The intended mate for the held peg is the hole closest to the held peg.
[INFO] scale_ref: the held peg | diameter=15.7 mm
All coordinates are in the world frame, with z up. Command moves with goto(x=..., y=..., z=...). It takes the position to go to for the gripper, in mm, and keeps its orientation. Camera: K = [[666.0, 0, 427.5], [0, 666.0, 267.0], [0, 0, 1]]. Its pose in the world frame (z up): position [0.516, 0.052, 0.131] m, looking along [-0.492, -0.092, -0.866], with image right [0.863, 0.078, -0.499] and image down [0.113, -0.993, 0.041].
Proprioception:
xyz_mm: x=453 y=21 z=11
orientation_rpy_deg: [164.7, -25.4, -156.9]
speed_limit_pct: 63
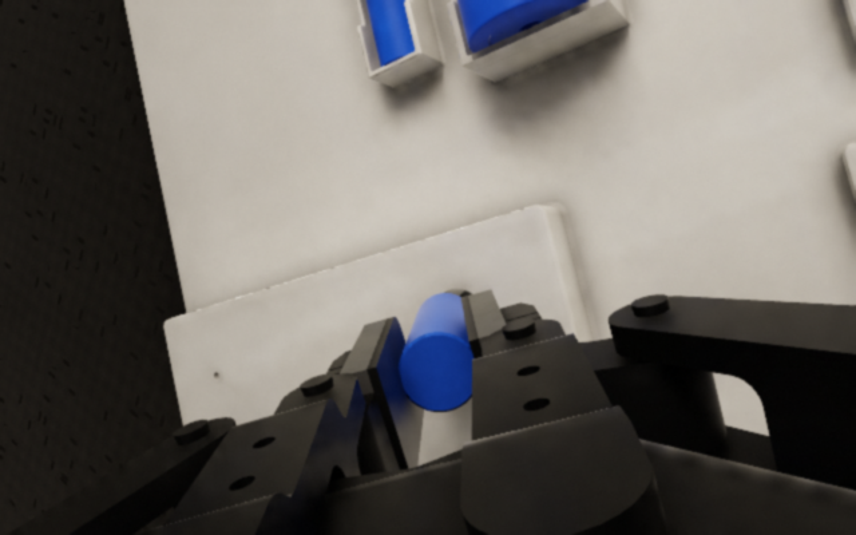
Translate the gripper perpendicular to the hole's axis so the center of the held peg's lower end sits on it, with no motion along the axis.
goto(x=453, y=21, z=11)

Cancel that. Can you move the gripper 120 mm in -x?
goto(x=333, y=21, z=11)
